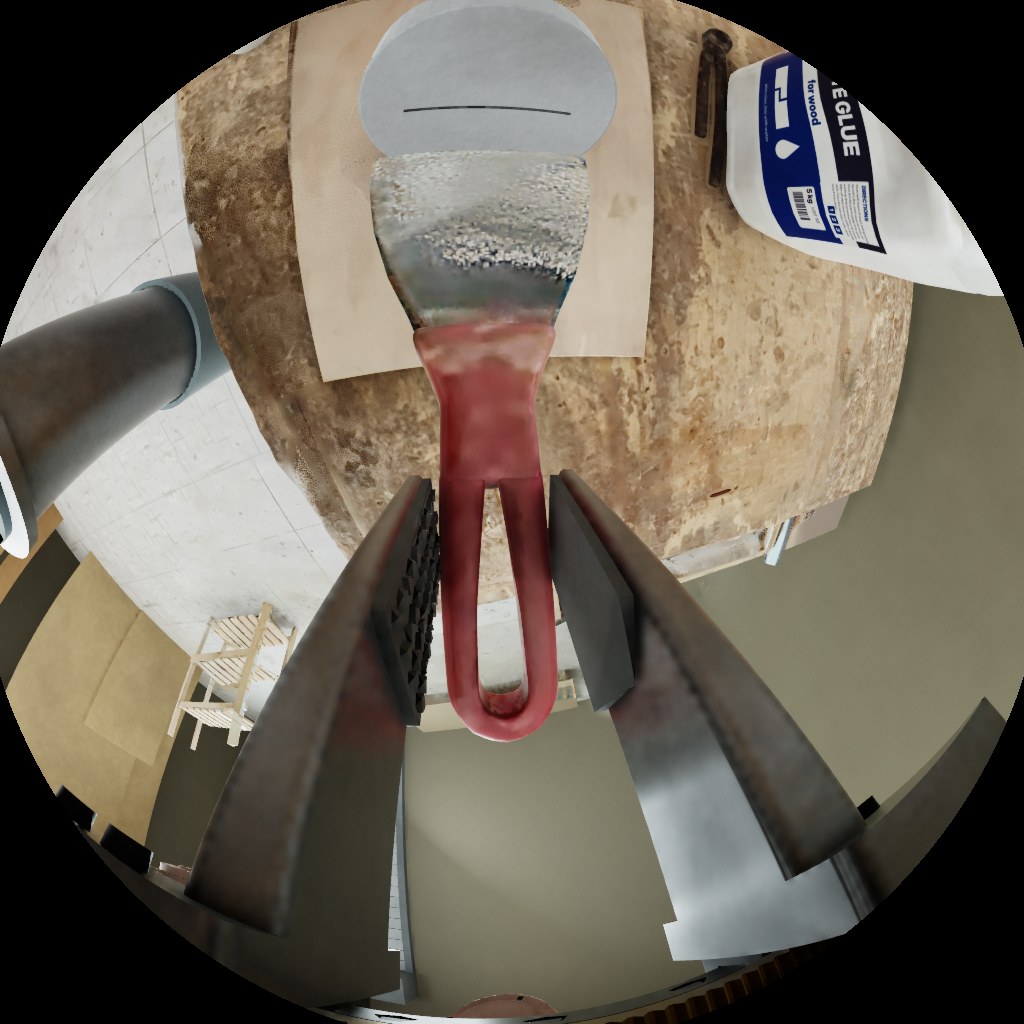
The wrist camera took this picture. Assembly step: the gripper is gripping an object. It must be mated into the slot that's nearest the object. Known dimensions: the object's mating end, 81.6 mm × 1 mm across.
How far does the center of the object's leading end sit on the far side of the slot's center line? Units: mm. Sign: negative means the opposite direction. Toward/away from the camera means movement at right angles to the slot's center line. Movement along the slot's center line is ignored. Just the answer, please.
-14.0
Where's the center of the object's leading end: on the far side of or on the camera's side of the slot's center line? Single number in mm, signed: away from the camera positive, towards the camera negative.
-14.0
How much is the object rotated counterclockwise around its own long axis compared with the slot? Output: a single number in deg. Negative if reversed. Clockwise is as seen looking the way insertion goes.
+1
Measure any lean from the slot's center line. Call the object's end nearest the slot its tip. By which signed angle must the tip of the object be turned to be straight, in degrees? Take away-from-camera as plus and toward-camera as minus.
-4°
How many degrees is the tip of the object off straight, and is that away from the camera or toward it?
4°, away from the camera
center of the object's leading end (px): (479, 150)
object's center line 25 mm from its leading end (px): (480, 186)
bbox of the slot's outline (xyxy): [403, 105, 570, 113]
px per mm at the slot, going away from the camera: 1.4
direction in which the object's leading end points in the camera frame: [-0.05, -1.00, 0.00]
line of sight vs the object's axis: 34°
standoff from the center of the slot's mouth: 58.9 mm
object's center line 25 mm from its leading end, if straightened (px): (480, 189)
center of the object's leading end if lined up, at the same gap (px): (491, 173)
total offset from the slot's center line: 14.6 mm
